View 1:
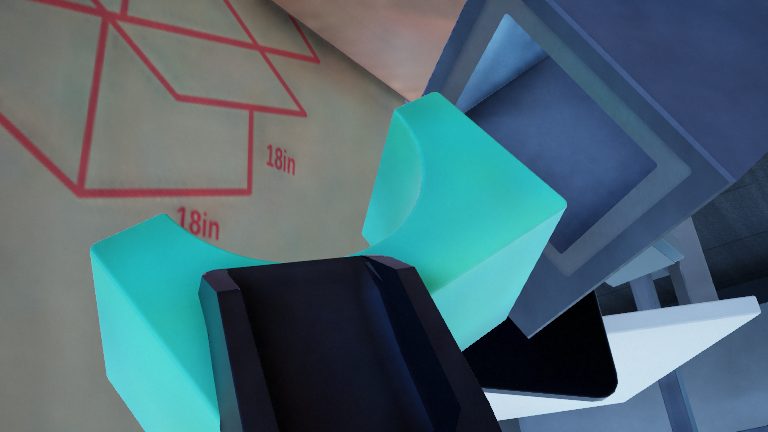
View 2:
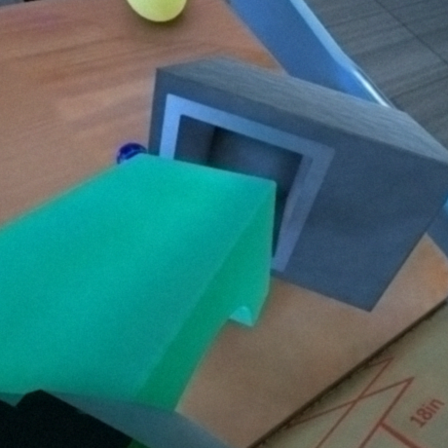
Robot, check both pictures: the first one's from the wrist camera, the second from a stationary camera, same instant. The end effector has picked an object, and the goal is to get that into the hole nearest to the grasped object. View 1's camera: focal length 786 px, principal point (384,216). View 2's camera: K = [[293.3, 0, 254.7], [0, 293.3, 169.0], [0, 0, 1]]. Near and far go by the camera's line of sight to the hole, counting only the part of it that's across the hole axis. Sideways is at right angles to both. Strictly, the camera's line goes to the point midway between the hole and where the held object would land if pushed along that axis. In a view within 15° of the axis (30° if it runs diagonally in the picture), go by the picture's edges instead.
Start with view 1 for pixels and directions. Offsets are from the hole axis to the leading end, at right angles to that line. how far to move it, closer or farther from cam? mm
farther, 0.8 mm
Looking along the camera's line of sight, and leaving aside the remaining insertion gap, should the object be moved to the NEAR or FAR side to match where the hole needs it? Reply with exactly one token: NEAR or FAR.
FAR
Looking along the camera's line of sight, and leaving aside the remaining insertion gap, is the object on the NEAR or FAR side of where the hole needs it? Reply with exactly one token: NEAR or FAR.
NEAR
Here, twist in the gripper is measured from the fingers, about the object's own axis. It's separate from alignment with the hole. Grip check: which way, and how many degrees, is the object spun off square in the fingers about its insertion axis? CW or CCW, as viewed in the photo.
CCW 7.9°
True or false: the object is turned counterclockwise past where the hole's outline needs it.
True
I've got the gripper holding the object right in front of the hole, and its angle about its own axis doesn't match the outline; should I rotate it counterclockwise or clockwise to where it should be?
Rotate it 12.9° clockwise.
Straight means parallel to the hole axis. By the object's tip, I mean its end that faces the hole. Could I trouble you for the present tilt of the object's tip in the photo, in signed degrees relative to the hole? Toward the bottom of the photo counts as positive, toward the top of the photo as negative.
+5.7°
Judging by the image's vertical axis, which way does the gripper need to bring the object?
Up
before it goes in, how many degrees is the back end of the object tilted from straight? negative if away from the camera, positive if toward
+7.6°
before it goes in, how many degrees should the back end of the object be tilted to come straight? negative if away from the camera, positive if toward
-7.6°
